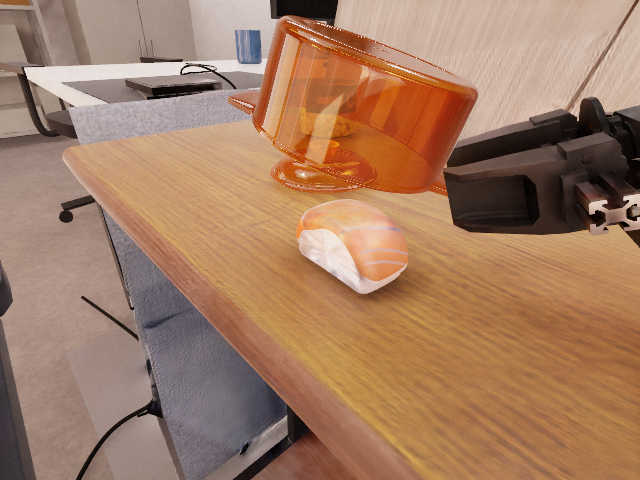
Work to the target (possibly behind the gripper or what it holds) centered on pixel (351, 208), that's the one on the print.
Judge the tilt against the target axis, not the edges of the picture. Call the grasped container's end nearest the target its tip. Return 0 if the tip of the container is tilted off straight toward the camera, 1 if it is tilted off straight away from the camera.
1
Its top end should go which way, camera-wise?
Away from the camera.
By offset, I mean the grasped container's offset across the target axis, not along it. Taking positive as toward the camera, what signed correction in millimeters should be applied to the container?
+5.2 mm
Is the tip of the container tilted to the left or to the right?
The tip is tilted to the left.
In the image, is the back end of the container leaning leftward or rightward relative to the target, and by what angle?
Rightward, 17°
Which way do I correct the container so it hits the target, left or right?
right
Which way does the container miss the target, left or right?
left
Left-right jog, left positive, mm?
-3.3 mm
